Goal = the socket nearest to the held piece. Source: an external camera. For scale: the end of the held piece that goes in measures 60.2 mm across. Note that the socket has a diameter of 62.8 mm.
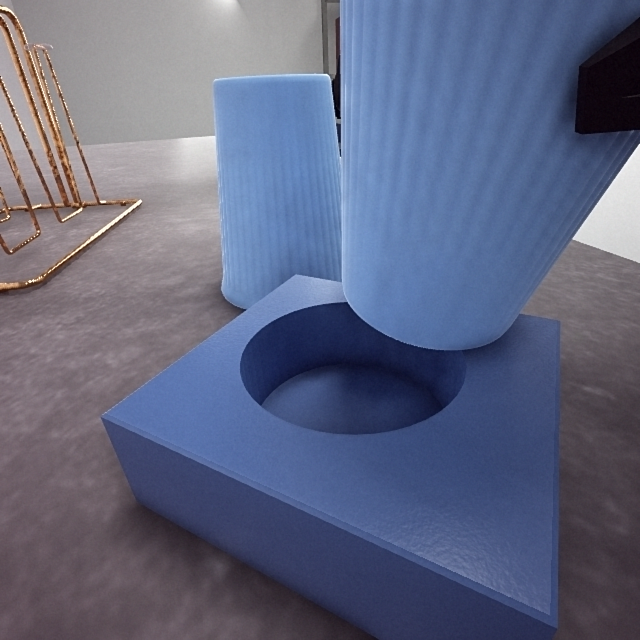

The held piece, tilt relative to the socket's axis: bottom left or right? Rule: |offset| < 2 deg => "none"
left
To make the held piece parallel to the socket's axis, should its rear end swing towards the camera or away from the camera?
away
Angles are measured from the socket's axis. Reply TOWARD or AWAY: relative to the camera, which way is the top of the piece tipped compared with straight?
TOWARD
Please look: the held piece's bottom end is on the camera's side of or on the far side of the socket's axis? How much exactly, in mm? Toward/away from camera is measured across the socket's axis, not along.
far side, 27.2 mm
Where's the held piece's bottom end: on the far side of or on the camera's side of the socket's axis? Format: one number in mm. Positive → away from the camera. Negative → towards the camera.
27.2
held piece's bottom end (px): [424, 293]
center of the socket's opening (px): [350, 352]
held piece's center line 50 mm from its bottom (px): [473, 130]
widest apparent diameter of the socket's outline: 226 px
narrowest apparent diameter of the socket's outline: 132 px
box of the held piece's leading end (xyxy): [342, 249, 510, 353]
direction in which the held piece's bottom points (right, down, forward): [-0.07, 0.75, 0.65]
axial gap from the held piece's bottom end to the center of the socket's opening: 6.4 mm
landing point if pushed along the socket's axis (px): [423, 310]
